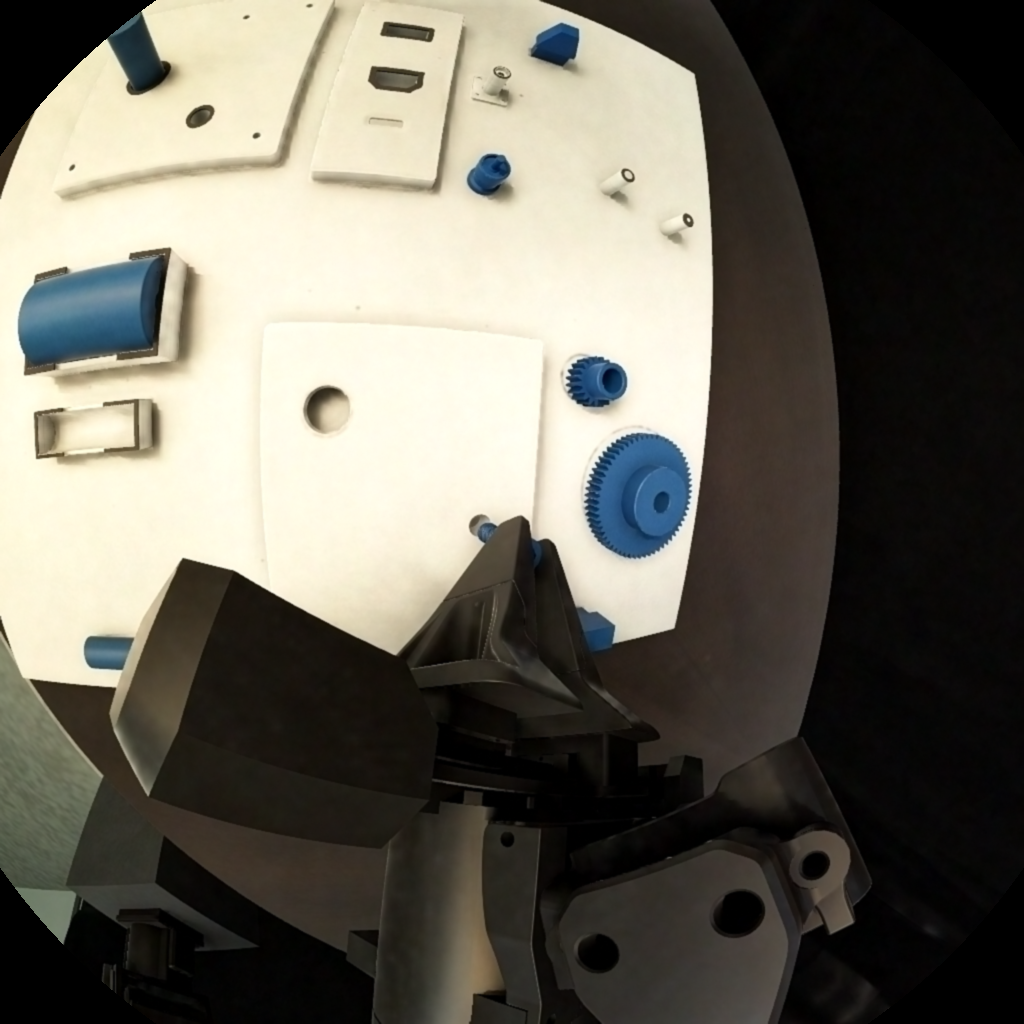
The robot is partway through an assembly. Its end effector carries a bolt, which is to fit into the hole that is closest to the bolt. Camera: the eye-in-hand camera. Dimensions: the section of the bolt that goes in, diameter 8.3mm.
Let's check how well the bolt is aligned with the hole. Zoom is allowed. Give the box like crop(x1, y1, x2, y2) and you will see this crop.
crop(440, 480, 540, 580)
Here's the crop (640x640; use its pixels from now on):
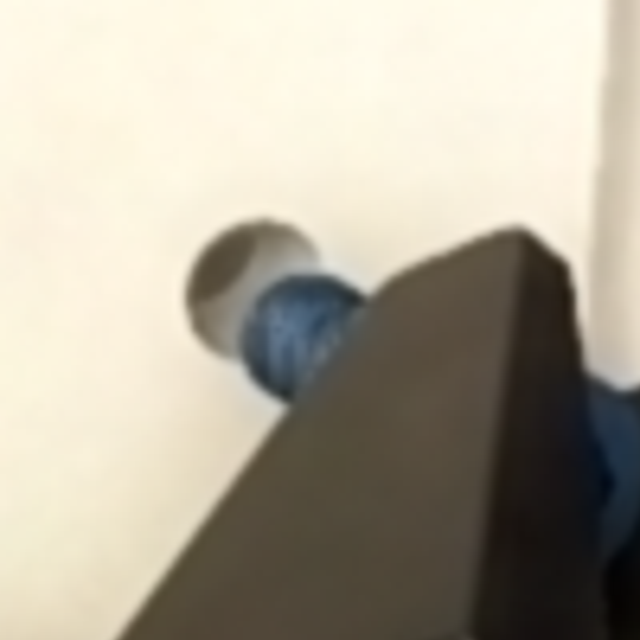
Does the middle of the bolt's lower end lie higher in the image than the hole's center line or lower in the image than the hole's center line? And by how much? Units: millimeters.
2.5 mm lower
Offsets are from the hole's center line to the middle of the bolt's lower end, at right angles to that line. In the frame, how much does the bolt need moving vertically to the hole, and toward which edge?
2.5 mm, toward the top edge
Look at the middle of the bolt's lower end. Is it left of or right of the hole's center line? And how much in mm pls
2.2 mm right
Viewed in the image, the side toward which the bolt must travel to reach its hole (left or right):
Left
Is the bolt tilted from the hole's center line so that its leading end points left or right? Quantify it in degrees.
Can't tell exactly from this view: probably between 16 degrees left and 12 degrees right. A closer look or another angle would help.
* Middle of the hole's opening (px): (258, 293)
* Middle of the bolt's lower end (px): (299, 333)
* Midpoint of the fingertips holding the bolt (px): (529, 329)
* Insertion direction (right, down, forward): [-0.38, -0.23, 0.90]
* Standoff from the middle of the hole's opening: 1.1 mm
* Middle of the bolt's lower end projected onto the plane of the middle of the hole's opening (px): (293, 328)
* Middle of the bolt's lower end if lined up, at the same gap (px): (263, 298)
